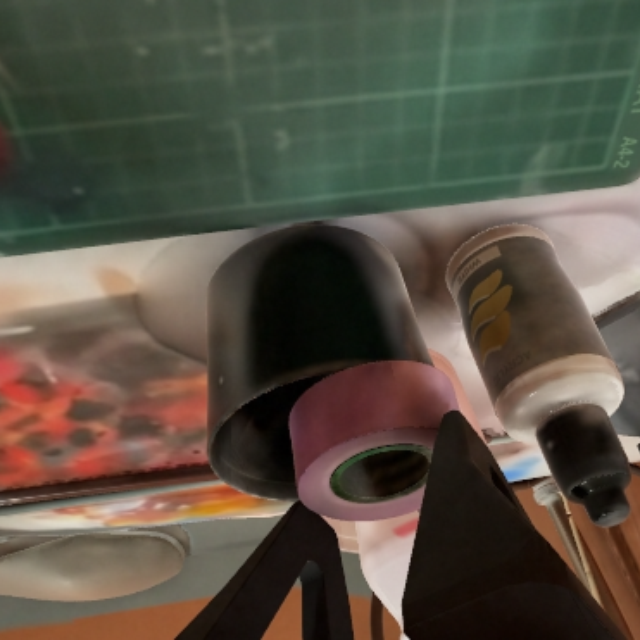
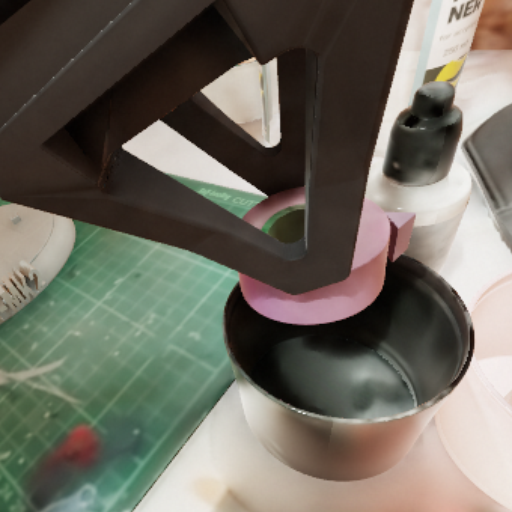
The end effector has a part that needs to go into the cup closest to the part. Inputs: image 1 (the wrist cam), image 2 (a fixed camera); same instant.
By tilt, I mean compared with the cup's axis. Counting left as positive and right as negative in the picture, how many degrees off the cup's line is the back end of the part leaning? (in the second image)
2°

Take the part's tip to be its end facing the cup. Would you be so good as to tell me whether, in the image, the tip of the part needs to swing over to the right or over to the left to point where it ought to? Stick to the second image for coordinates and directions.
It needs to swing 2° over to the left.

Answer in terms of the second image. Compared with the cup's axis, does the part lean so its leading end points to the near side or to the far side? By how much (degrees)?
Near side, 1°

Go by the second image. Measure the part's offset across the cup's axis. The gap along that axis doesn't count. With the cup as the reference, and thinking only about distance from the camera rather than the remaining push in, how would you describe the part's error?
Further from the camera than the target

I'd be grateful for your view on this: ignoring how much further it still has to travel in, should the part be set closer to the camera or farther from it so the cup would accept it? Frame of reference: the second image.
closer
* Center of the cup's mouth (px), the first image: (331, 442)
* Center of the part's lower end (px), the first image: (372, 412)
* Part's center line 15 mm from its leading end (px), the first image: (385, 464)
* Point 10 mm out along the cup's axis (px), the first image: (338, 476)
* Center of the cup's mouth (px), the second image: (334, 316)
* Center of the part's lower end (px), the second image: (306, 273)
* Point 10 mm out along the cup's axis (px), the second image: (337, 294)
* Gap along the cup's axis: 1.4 mm
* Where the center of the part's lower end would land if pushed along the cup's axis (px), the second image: (306, 276)
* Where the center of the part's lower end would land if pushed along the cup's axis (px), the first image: (371, 407)
